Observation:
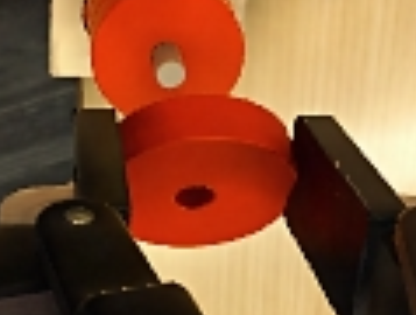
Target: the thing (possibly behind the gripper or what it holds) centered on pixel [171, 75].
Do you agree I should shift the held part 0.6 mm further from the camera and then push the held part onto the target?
Not yet. That move goes the wrong way. Swing the held part's rear end 7 degrees to the right and 24 degrees nearer to the camera, pivoting on its leading end. Move the held part 0.6 mm nearer to the camera. Then guide it straight on.
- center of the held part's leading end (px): [193, 153]
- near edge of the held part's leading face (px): [171, 95]
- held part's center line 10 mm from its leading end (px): [199, 197]
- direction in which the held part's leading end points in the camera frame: [-0.04, -0.76, 0.64]
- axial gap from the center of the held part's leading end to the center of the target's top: 34.9 mm
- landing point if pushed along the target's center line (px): [171, 77]
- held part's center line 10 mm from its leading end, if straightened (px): [201, 180]
